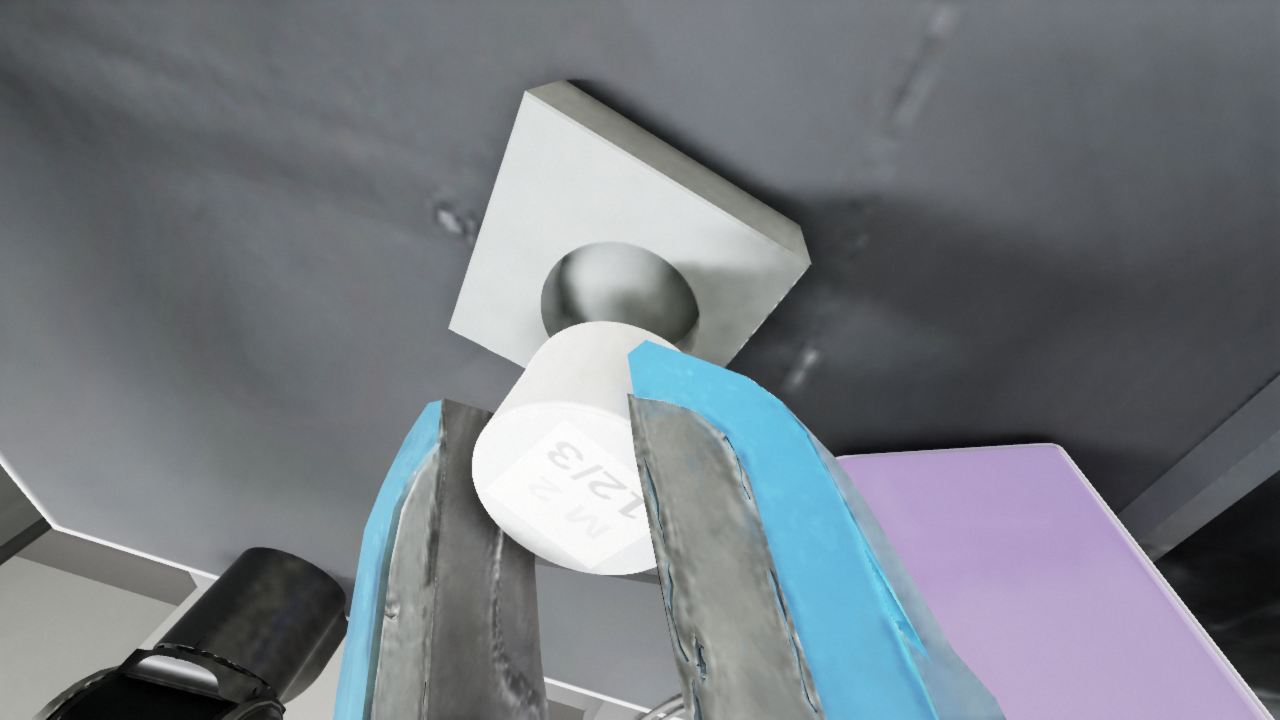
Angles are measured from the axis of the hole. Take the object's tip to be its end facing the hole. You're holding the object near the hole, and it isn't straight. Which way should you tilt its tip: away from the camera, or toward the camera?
toward
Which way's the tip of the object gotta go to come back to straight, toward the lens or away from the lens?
Toward
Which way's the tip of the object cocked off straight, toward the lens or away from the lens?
Away
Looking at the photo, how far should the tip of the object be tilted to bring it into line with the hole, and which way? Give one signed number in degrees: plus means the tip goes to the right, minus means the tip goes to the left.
-3°
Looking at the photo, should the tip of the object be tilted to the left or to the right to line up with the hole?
To the left.
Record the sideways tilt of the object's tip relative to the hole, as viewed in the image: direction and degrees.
Right, 3°
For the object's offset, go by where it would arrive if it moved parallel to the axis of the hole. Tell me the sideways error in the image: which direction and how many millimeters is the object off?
Right, 7.0 mm
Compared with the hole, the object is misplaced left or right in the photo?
Right
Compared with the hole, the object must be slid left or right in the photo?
Left
